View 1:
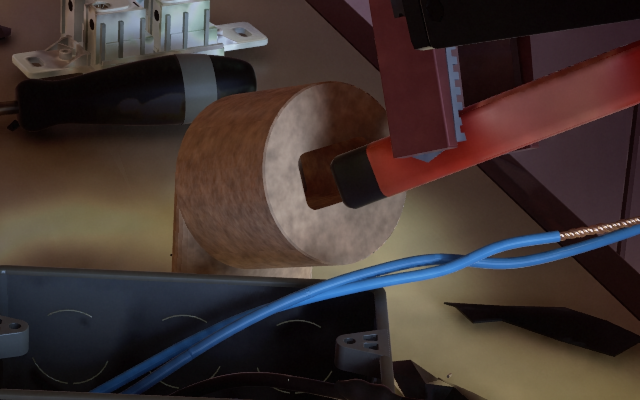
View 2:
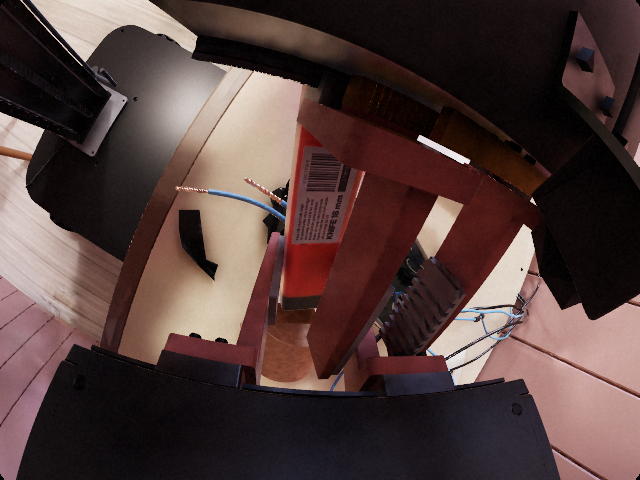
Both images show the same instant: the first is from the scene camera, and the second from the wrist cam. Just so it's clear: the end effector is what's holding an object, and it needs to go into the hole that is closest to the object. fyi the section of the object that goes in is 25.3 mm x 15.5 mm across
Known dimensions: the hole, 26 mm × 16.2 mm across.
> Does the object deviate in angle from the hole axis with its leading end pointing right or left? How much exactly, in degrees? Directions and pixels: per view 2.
right, 6°
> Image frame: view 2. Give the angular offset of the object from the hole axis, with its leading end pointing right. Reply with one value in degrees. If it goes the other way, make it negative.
6
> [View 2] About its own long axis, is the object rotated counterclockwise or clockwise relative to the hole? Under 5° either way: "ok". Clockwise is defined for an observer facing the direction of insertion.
ok
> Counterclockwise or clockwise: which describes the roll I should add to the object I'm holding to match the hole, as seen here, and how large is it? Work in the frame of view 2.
Clockwise, 2°.
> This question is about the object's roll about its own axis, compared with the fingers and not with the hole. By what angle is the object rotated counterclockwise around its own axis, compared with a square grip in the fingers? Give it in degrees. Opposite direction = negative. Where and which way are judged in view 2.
13
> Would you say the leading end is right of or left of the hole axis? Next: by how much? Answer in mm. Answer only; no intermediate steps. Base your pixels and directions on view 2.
left, 1 mm
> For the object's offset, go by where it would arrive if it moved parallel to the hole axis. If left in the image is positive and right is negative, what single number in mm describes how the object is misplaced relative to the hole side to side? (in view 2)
+1 mm
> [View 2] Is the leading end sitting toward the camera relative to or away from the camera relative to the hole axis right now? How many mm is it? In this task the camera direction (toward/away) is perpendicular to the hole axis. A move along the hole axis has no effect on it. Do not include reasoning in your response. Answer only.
away, 2 mm
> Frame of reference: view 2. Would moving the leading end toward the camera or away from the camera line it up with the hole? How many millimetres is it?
toward, 2 mm
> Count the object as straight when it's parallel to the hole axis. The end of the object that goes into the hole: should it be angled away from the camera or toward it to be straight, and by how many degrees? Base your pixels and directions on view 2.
Toward the camera, 15°
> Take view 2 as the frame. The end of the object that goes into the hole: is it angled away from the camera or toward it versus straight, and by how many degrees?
Away from the camera, 15°
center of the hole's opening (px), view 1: (337, 172)
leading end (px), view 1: (360, 177)
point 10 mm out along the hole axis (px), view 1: (360, 170)
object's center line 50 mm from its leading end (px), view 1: (497, 124)
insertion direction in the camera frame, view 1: [-0.61, 0.05, 0.79]
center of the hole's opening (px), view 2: (296, 313)
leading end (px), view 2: (300, 300)
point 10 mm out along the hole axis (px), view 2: (301, 302)
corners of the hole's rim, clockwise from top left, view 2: (274, 302), (313, 305), (319, 324), (277, 322)
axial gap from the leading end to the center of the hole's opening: 10 mm
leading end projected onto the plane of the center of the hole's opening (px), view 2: (296, 311)
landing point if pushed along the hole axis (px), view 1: (339, 179)
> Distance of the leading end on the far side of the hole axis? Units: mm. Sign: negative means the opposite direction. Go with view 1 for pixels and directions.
0
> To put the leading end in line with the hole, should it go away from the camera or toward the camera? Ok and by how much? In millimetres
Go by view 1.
0 mm
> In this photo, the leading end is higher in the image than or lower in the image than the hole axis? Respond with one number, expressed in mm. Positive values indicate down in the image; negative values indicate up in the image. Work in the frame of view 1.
2
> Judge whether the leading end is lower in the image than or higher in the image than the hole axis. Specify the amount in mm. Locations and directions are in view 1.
lower, 2 mm
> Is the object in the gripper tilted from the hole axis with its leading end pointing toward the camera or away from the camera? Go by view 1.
toward
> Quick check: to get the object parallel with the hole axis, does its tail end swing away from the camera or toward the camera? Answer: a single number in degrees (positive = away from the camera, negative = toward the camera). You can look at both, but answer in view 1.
-10
